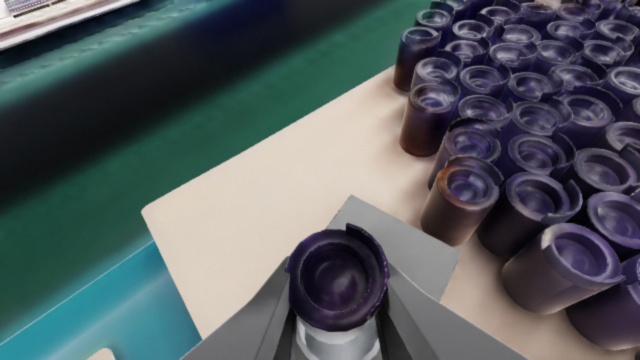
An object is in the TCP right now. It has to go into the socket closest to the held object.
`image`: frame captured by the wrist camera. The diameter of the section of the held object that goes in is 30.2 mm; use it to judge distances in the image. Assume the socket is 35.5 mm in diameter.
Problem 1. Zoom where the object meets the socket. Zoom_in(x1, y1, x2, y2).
zoom_in(250, 180, 430, 360)
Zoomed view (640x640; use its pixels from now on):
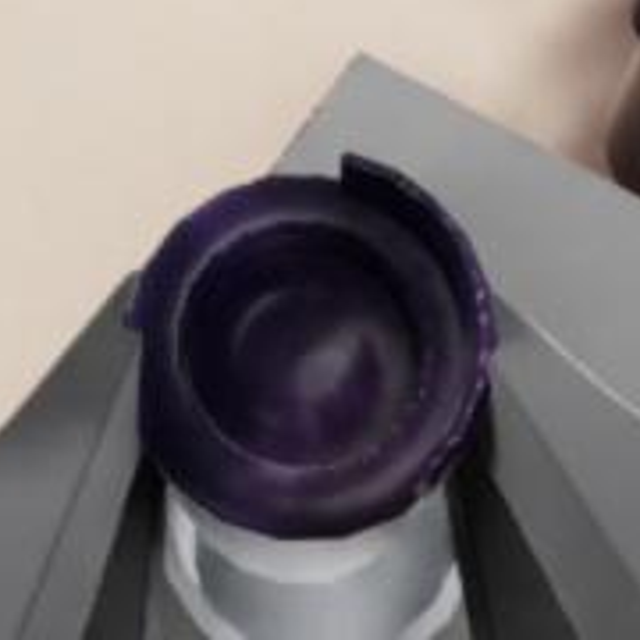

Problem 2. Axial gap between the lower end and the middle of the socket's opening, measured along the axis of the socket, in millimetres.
Unclear when looking along the axis: about 0 to 13 mm. A look from the side would settle it.

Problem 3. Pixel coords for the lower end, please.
(298, 436)

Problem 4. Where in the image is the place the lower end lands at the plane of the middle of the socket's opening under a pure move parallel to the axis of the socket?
(299, 458)

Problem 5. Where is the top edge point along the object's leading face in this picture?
(294, 305)

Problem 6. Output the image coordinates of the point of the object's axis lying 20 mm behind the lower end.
(299, 399)

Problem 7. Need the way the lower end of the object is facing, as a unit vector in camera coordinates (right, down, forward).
[0.03, 0.52, 0.85]

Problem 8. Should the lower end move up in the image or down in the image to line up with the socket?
down

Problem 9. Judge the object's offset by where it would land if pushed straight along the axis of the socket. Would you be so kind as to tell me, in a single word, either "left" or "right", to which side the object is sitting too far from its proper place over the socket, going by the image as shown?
left

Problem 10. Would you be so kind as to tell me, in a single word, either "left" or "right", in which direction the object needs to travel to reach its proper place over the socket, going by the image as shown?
right

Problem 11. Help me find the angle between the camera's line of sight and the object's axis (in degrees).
10

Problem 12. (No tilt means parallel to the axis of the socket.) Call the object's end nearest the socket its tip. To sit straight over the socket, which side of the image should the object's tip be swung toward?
Right

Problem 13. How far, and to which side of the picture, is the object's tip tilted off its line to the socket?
2° to the left

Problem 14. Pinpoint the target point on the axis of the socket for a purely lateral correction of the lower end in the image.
(315, 469)

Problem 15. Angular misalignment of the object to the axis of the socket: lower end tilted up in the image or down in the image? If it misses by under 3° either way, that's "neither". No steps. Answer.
up

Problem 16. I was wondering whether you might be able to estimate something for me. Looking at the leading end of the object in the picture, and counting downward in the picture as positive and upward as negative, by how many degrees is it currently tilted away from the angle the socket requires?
-5°

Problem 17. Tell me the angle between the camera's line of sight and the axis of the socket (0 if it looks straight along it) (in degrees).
12

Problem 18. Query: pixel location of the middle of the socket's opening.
(316, 489)
